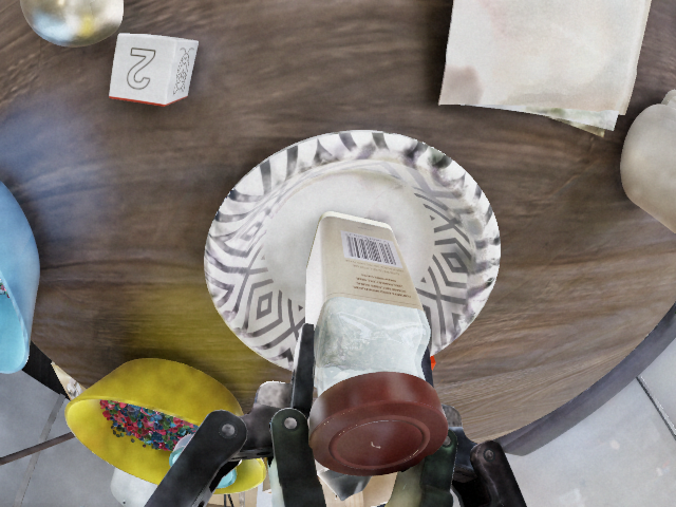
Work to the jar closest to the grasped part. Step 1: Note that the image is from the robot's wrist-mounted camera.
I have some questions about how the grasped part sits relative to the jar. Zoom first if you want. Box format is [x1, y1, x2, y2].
[280, 287, 500, 507]
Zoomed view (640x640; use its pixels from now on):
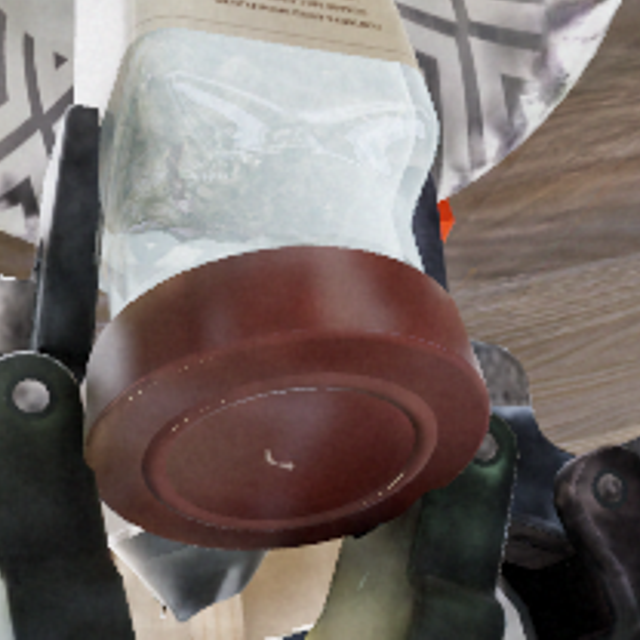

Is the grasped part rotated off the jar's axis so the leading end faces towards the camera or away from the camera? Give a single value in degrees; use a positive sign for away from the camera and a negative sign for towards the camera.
+7

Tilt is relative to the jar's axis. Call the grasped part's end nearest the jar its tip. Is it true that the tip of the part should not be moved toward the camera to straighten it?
No
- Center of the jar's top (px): (272, 332)
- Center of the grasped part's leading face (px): (277, 374)
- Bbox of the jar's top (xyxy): [108, 232, 430, 408]
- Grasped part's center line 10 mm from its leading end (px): (288, 444)
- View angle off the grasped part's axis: 53 degrees
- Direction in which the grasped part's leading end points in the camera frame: [-0.04, -0.43, 0.90]
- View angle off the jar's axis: 58 degrees
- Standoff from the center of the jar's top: 6.1 mm
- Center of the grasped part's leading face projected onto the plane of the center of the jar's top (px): (271, 332)
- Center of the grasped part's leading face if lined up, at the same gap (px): (279, 374)
